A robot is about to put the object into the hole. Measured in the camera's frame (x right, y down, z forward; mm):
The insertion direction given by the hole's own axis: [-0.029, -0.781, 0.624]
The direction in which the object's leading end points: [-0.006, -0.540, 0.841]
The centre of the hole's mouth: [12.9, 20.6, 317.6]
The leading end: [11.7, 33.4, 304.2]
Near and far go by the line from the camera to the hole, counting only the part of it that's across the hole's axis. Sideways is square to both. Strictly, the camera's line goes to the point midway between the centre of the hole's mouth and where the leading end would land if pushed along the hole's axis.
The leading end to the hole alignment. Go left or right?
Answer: right
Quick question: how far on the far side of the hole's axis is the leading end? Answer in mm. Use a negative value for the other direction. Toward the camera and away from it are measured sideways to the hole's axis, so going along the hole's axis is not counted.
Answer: -2.6
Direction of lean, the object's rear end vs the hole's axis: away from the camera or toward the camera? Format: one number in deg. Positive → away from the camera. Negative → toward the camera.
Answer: -19
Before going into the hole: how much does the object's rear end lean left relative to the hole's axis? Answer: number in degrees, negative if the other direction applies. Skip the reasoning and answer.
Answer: 0
